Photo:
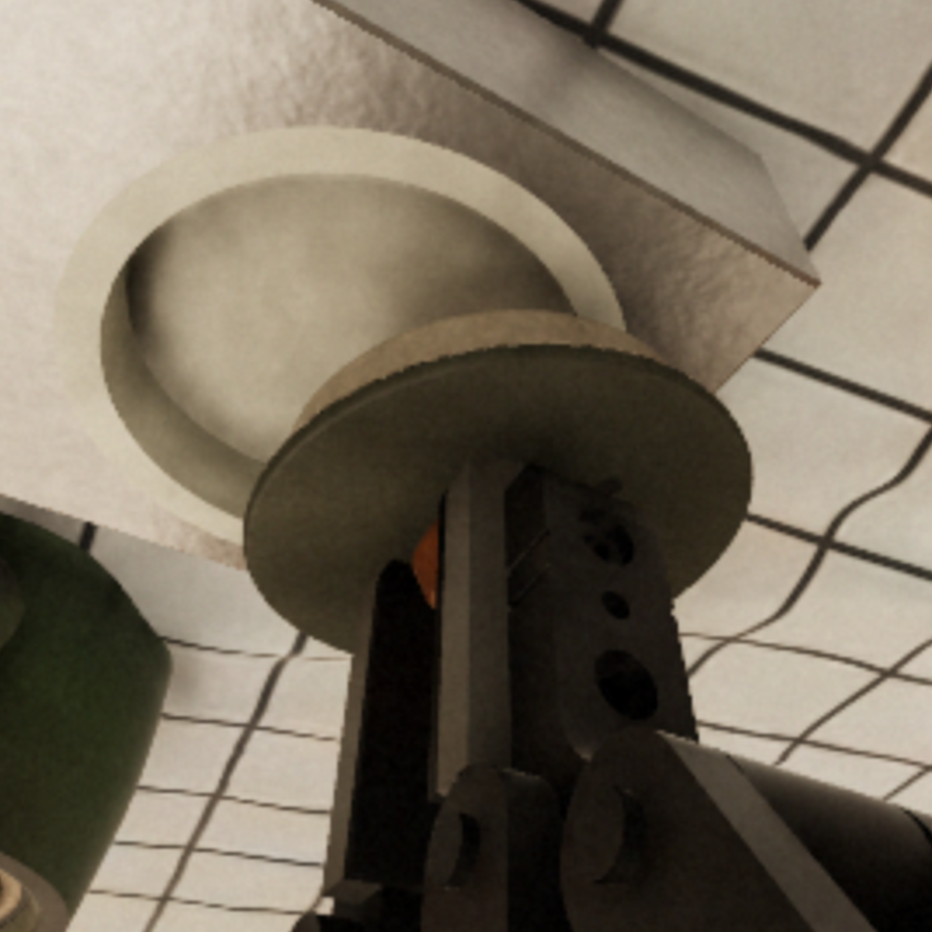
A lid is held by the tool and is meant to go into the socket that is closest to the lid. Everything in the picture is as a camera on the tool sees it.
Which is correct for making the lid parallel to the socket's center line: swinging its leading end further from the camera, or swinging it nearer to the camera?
further
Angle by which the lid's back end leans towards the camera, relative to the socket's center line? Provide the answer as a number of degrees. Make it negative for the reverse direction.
-4.3
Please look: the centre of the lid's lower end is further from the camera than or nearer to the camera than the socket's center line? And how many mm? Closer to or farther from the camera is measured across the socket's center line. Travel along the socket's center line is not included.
further, 3.5 mm
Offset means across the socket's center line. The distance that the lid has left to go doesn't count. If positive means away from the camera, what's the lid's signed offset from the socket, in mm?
+3.5 mm
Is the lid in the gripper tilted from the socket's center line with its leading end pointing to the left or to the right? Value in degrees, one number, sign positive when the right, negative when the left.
-7.2
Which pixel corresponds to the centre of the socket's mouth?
(351, 389)
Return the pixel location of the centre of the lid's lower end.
(492, 460)
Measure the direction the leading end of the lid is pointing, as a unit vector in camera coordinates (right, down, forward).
[-0.17, -0.72, 0.67]
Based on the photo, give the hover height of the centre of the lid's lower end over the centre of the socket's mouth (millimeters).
8.5 mm
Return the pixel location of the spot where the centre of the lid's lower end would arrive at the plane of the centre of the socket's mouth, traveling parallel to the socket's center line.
(491, 415)
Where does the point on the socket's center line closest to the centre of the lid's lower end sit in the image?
(345, 434)
